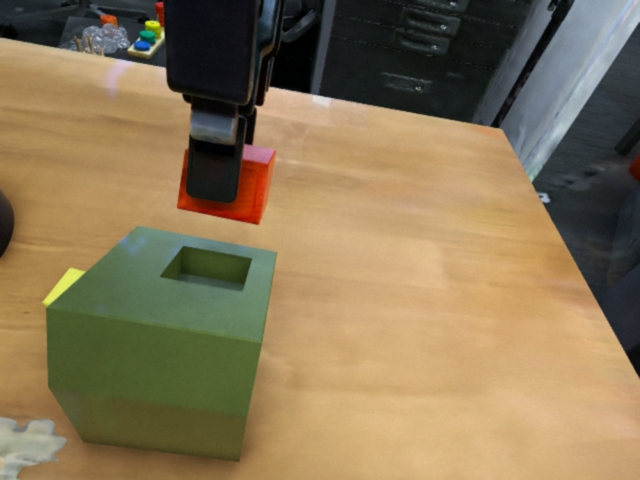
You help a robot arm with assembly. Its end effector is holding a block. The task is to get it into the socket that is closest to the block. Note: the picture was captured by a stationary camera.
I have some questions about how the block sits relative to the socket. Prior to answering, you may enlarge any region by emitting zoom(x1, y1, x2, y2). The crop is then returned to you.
zoom(120, 160, 330, 370)
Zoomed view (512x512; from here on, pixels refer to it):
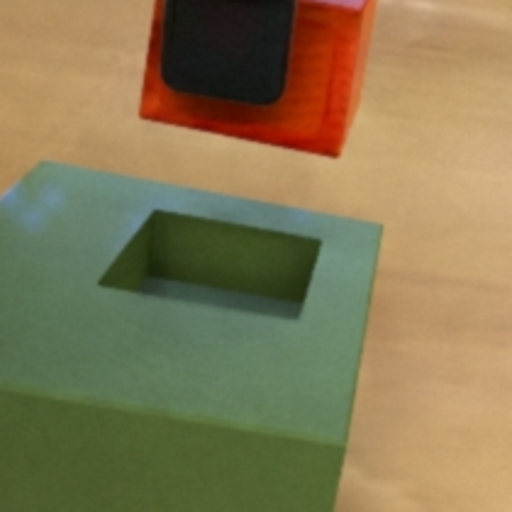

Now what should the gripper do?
Move the block 4 mm to the left and 1 mm toward the viewer. Then guide it straight in.
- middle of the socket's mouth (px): (219, 260)
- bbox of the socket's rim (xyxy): [95, 208, 322, 321]
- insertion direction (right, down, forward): [-0.22, 0.91, 0.36]
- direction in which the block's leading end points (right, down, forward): [-0.22, 0.91, 0.35]
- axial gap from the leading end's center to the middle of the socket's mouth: 34 mm
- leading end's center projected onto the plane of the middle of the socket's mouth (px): (237, 260)
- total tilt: 0.6°
